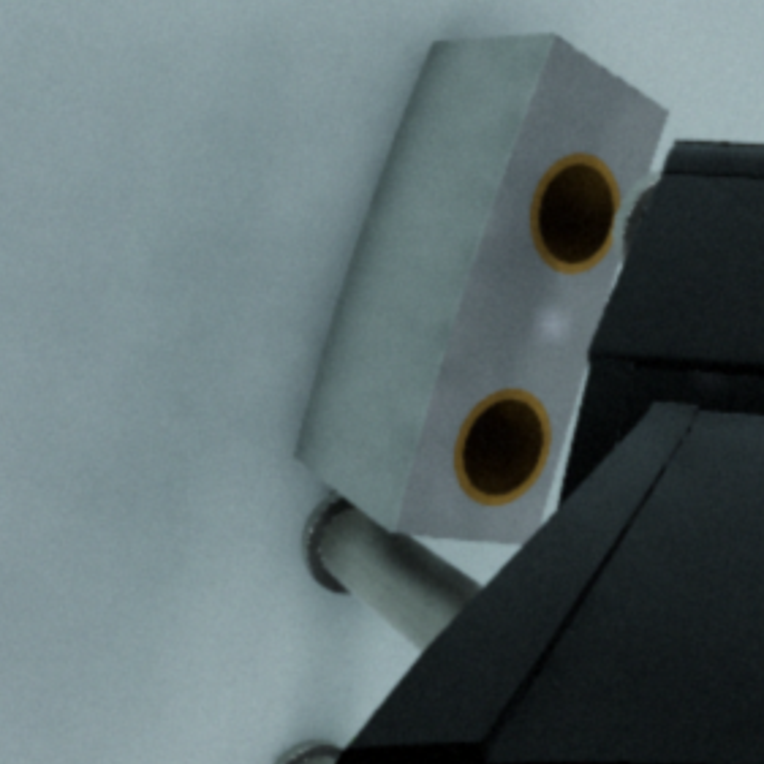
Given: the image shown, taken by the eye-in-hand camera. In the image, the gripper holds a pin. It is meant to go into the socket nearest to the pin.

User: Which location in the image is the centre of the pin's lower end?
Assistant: [655, 221]
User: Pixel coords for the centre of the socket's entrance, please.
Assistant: [577, 214]
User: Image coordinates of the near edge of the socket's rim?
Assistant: [539, 207]
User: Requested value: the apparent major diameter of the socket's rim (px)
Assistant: 100 px
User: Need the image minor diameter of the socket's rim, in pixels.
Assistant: 74 px
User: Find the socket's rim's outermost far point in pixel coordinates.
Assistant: [612, 219]
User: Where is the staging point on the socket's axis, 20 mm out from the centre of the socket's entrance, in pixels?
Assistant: [647, 225]
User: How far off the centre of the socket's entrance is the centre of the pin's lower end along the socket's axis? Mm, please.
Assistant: 30 mm
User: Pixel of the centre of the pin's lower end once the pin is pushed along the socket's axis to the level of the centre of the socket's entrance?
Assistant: [546, 204]
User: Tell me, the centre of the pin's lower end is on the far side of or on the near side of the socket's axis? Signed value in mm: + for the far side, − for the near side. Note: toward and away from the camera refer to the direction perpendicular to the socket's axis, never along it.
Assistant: -9
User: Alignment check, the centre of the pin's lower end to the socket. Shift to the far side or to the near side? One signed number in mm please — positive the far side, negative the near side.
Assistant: 9
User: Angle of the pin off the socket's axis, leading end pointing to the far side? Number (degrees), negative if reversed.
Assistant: 2.8
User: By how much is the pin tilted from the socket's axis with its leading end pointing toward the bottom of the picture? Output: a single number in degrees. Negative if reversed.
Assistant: -12.8
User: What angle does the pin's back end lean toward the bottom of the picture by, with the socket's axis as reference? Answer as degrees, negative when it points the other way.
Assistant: 12.8
